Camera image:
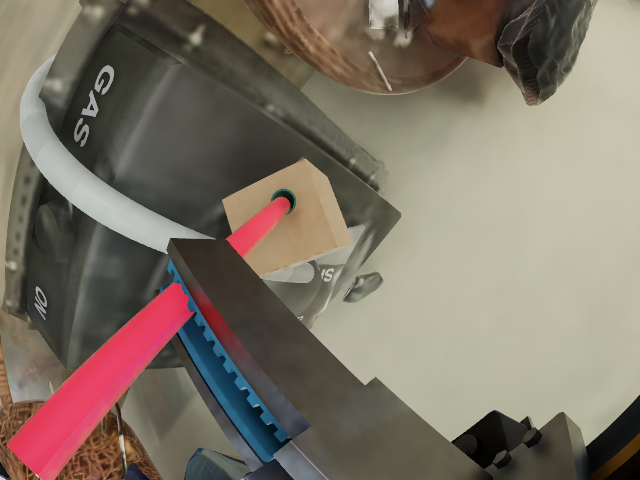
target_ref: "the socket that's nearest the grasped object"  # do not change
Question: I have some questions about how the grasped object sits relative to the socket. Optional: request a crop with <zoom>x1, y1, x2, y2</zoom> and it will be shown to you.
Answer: <zoom>220, 170, 320, 270</zoom>
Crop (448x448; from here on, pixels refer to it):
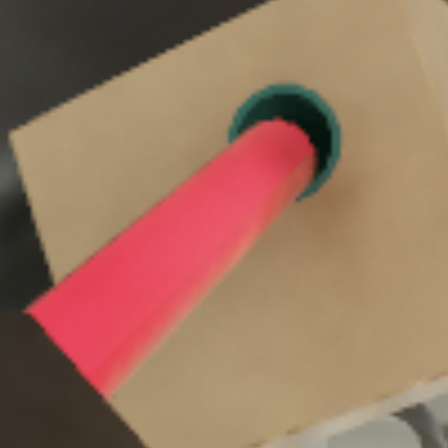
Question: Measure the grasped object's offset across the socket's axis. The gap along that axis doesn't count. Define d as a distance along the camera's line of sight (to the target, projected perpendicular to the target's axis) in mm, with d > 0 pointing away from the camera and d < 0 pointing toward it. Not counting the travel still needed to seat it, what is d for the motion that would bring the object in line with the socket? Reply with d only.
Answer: 1.5
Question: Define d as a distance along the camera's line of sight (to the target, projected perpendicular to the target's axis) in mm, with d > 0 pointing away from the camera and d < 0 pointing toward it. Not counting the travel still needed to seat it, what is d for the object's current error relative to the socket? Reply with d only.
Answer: -1.5
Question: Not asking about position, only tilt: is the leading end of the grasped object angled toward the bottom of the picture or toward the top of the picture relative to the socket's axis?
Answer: Up
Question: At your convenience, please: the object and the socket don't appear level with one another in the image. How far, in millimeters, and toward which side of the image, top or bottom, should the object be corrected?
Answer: Toward the top, 2.3 mm
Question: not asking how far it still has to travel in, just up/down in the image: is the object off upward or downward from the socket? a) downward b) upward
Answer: a
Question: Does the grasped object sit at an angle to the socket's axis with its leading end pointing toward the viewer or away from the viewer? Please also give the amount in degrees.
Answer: Away, 13°
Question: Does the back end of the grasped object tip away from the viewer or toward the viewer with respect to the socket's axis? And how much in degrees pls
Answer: Toward, 13°
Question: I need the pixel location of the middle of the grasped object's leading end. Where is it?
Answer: (275, 160)
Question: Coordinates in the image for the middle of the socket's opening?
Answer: (283, 143)
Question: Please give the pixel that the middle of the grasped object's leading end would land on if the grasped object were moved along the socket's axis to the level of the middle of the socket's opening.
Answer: (288, 164)
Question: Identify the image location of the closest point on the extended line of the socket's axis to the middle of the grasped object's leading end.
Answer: (270, 139)
